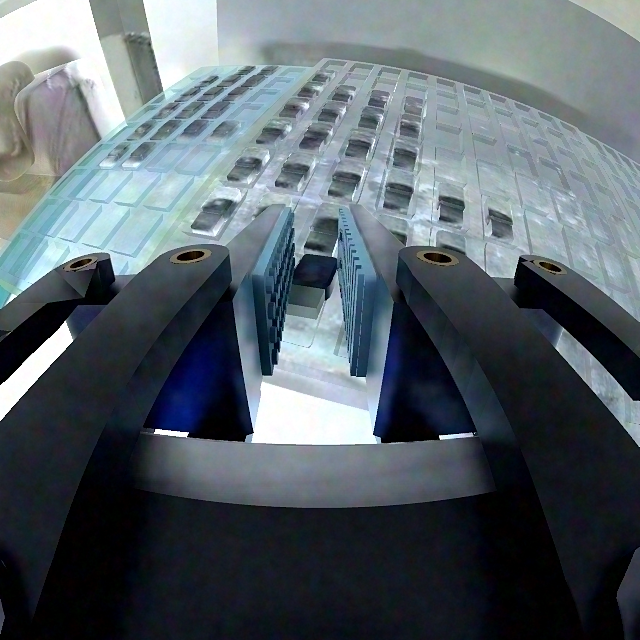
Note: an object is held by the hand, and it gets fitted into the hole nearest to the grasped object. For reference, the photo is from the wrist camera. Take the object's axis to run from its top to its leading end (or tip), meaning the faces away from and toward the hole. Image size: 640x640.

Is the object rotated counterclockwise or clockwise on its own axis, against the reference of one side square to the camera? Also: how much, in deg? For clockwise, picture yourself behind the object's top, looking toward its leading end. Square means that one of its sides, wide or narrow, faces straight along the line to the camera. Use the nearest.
16.9 degrees clockwise

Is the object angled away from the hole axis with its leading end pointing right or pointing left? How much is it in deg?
0.9 degrees left

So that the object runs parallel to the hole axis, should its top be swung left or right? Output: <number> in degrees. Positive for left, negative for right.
0.9

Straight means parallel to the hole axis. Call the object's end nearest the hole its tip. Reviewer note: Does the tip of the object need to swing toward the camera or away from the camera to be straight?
The tip needs to swing 19.6° away from the camera.

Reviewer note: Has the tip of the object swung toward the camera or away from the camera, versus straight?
The tip has swung 19.6° toward the camera.

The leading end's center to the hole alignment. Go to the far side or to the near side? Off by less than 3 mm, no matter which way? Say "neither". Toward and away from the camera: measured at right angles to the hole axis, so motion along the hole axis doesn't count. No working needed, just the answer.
neither

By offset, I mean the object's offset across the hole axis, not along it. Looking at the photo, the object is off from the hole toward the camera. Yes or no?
Yes

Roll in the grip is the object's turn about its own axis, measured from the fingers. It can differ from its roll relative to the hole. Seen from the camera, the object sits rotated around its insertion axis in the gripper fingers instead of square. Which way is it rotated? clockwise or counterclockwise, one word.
clockwise

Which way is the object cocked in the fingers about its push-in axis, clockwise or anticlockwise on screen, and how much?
clockwise, 15.1°

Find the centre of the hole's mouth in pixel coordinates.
[299, 299]

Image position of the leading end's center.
[311, 292]

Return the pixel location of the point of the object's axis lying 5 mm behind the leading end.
[310, 280]

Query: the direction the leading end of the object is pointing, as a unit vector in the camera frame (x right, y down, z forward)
[0.00, 0.75, 0.66]

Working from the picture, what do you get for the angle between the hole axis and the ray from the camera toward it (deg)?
32.6

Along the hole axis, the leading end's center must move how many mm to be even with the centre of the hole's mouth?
7.7 mm

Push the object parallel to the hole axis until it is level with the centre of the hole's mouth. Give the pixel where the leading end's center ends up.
[311, 304]

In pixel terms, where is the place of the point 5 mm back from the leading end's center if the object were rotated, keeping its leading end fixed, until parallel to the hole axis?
[310, 284]
